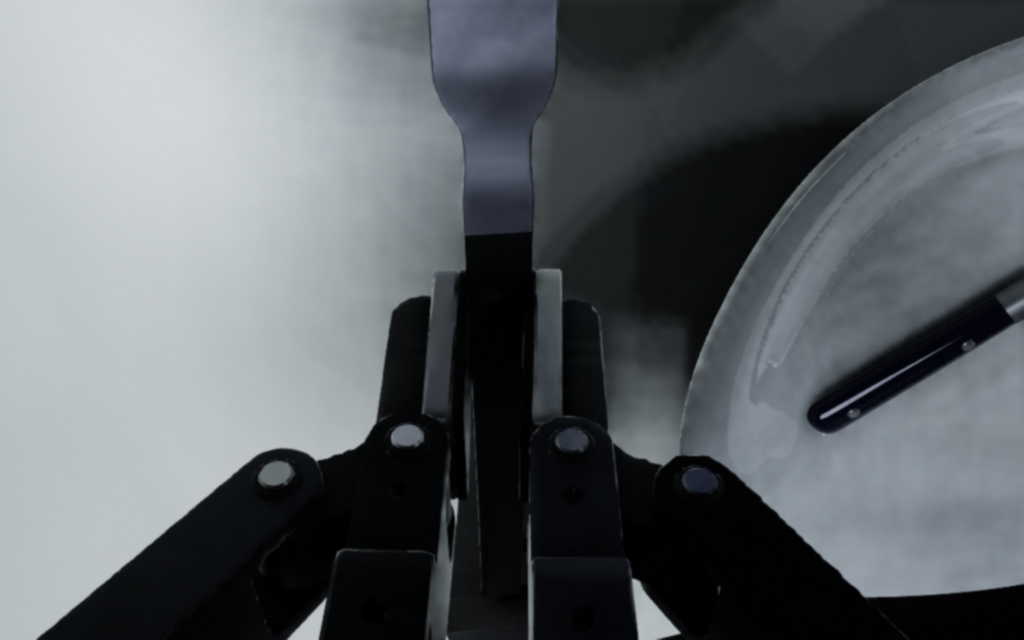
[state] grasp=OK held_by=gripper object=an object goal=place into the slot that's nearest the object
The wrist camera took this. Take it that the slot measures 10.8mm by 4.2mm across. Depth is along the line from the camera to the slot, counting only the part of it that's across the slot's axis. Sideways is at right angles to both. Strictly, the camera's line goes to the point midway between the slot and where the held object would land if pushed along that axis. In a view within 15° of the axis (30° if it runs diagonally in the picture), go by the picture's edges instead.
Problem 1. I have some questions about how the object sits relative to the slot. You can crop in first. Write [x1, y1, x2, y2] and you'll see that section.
[420, 490, 570, 640]
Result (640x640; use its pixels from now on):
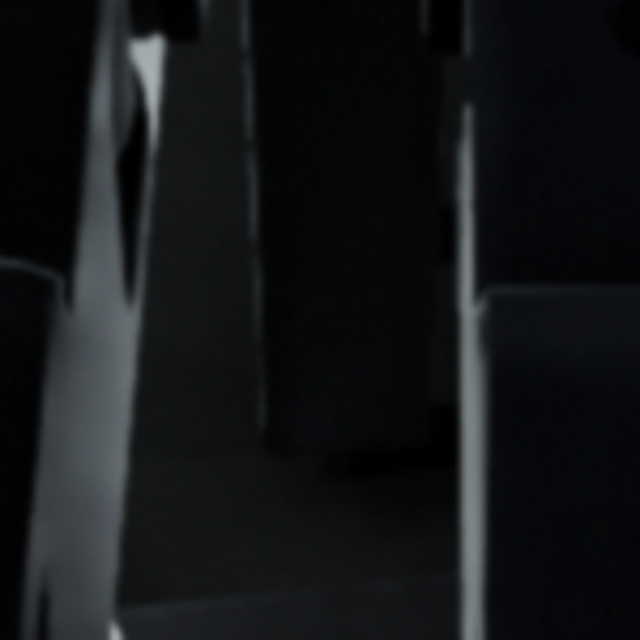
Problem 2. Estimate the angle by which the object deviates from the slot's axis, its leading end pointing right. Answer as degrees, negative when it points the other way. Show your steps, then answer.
Leading end at x=346, y=443
30 mm back along its center line: x=344, y=141
If it were straight, that would be at x=202, y=151
The difference has a component of 132.3 px right
At about 18.5 px/mm, that's 132.3 / 18.5 = 7.2 mm
Its back end leans asin(7.2 / 30) = 14° that way, so its leading end points left
Answer: -14
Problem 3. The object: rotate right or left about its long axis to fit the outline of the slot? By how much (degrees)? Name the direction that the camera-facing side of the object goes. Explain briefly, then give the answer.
Across its leading end, its midline runs from x=264, y=450 to x=428, y=436
Matched to the slot, that would run from x=264, y=440 to x=428, y=446
So it's rolled about 8° right
Answer: left, 8°
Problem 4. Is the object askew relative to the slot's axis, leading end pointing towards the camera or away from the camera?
away
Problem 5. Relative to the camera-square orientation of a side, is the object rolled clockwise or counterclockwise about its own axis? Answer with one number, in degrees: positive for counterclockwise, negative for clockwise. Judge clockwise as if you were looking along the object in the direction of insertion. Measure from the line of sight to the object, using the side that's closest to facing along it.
5
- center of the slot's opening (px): x=412, y=439
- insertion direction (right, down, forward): [0.26, 0.72, 0.64]
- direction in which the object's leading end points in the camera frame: [0.00, 0.75, 0.67]
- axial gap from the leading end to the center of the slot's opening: 1.6 mm
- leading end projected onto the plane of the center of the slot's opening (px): x=353, y=457
